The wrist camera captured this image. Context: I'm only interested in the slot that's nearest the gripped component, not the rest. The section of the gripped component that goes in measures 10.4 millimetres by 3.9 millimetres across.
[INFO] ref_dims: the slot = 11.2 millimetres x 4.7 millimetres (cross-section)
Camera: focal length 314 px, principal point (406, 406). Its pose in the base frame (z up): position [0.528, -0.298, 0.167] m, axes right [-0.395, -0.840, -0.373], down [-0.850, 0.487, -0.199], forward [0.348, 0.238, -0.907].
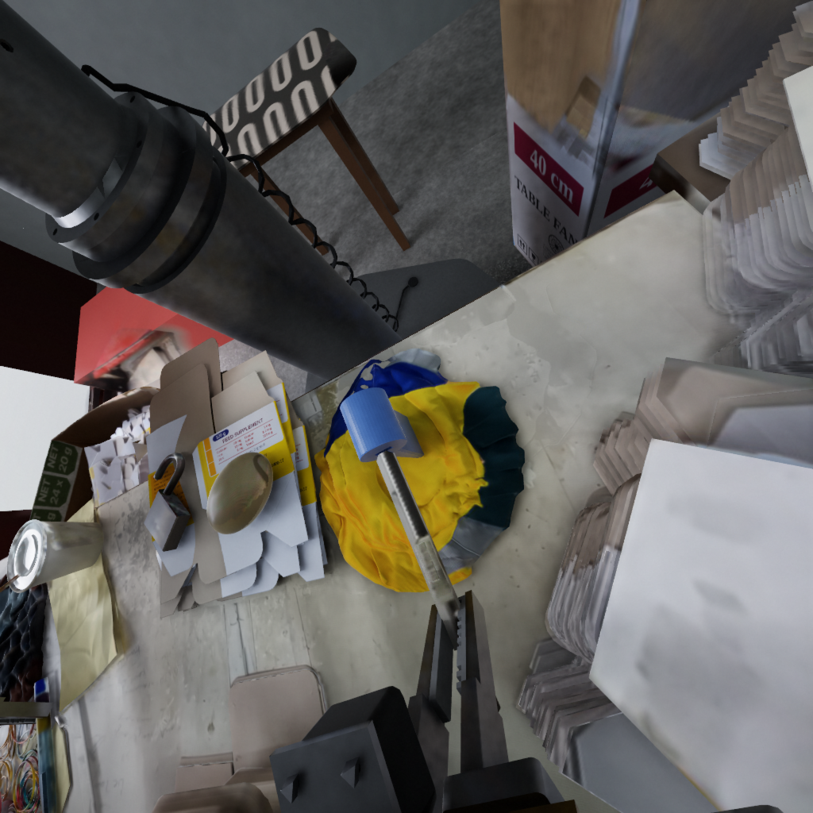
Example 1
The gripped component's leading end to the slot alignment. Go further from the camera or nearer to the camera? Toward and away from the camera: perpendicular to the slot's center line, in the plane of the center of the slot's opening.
further
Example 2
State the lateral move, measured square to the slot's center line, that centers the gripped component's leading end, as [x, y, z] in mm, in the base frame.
[0.0, 2.4, -7.2]
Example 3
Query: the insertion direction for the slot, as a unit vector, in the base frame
[1.00, 0.00, 0.00]
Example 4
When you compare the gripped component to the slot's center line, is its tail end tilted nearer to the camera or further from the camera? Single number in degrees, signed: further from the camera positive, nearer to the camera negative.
1
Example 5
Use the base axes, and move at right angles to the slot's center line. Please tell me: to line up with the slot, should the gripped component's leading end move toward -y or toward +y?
+y
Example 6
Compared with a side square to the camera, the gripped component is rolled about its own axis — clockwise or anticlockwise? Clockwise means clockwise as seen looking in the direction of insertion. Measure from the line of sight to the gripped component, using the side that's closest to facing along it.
anticlockwise
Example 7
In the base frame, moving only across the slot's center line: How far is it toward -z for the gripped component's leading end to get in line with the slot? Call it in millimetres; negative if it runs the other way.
7
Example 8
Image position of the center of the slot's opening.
(383, 451)
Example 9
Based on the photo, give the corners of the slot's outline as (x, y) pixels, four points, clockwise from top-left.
(374, 455), (390, 446), (393, 447), (377, 455)
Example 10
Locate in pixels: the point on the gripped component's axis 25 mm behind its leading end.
(401, 494)
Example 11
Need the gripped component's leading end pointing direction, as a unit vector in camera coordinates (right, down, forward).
[-0.41, -0.85, 0.33]
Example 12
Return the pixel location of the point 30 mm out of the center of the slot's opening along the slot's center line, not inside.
(404, 499)
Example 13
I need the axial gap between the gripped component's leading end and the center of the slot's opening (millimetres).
3
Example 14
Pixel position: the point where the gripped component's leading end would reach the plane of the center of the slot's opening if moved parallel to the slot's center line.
(381, 448)
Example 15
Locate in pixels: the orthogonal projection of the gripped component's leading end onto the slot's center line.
(385, 455)
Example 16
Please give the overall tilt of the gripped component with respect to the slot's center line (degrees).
1
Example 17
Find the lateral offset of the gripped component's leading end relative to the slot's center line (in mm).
8
